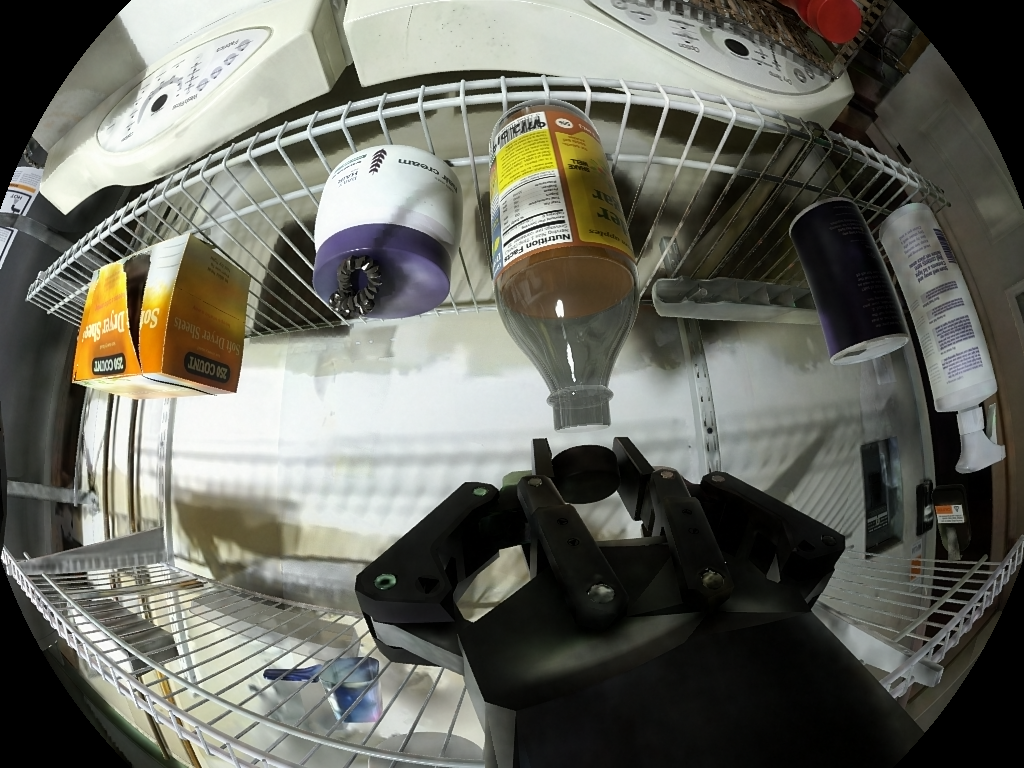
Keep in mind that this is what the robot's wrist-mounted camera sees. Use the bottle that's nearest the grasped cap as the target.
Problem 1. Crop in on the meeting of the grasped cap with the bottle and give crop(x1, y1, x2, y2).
crop(510, 420, 620, 530)
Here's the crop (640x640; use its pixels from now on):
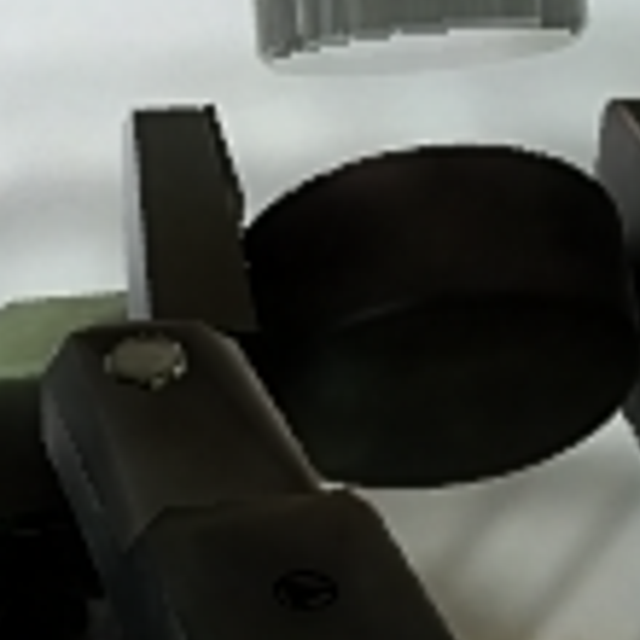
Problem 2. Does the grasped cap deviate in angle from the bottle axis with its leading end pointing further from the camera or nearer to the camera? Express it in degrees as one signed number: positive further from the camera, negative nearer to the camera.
30
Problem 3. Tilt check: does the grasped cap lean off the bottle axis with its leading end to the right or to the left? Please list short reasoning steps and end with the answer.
Leading end at [425, 258]
10 mm back along its center line: [441, 371]
If it were straight, that would be at [432, 389]
The difference has a component of 9.2 px to the right
At about 13.5 px/mm, that's 9.2 / 13.5 = 0.7 mm
Its back end leans asin(0.7 / 10) = 4° that way, so its leading end points to the left
=> Left
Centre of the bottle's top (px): [422, 56]
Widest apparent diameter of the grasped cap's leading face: 398 px
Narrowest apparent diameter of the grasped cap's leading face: 212 px
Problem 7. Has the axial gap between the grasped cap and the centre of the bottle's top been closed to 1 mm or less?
No
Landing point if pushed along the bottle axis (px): [412, 69]
